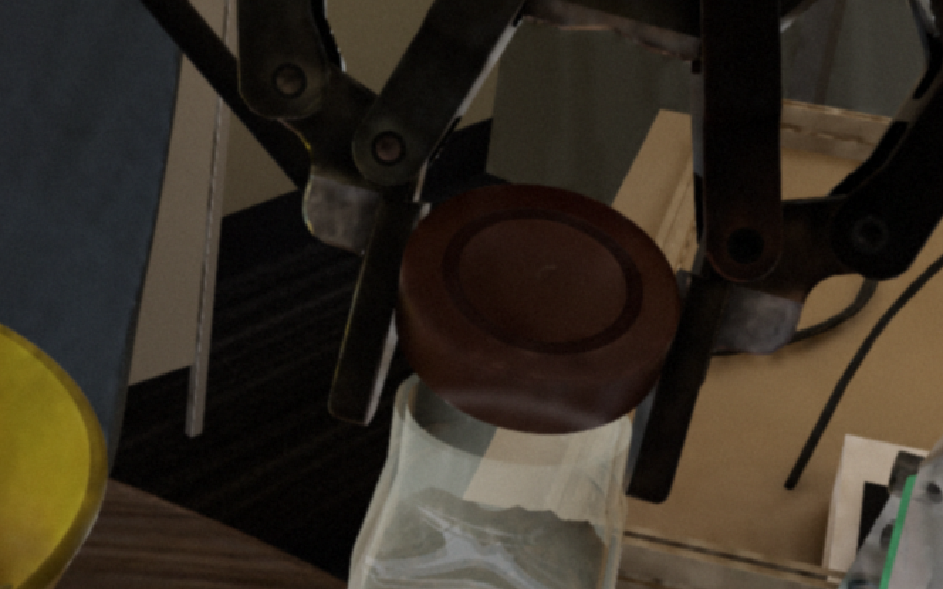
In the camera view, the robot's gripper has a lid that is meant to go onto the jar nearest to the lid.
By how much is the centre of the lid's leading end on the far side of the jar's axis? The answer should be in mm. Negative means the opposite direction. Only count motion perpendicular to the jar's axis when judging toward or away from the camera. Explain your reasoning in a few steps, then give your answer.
Bottom at (529, 329), jar at (513, 412)
Gap along the axis ≈ 11.3 mm
Pushed straight on, it lands at (519, 392)
Its miss has a component of 21.3 px to the far side
Scale that way ≈ 2.68 px/mm
Offset = 21.3 / 2.68 = 7.9 mm
Answer: +7.9
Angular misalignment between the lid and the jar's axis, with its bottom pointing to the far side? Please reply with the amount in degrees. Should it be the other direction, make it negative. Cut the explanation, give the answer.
+23
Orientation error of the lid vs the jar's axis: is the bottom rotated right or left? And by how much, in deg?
4° left
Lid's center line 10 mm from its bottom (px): (540, 287)
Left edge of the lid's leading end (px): (395, 301)
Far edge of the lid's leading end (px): (548, 237)
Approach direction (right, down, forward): [-0.12, 0.92, 0.38]
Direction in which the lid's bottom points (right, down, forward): [-0.14, 0.69, 0.71]
